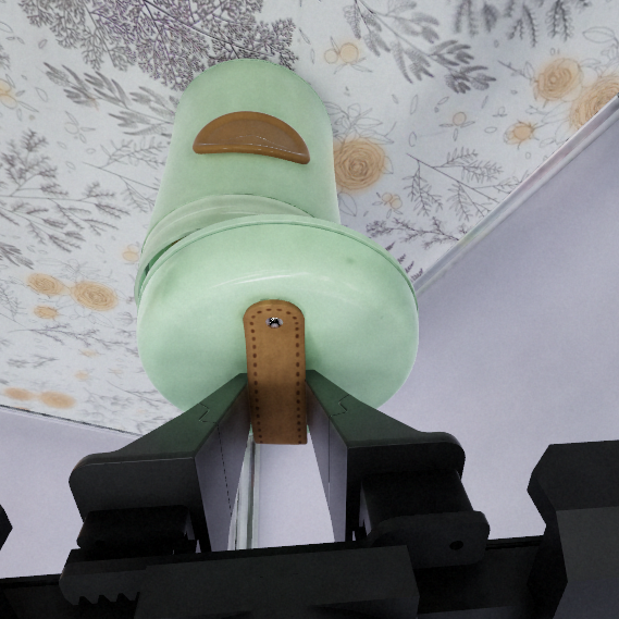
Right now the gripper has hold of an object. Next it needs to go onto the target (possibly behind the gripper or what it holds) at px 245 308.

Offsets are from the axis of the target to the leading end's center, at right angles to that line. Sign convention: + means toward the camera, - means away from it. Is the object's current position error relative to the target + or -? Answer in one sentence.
The error is +.
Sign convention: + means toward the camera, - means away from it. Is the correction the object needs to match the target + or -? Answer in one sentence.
The correction is -.
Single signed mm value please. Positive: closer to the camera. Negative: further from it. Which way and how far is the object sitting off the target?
27.5
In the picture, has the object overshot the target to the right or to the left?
It has overshot to the right.
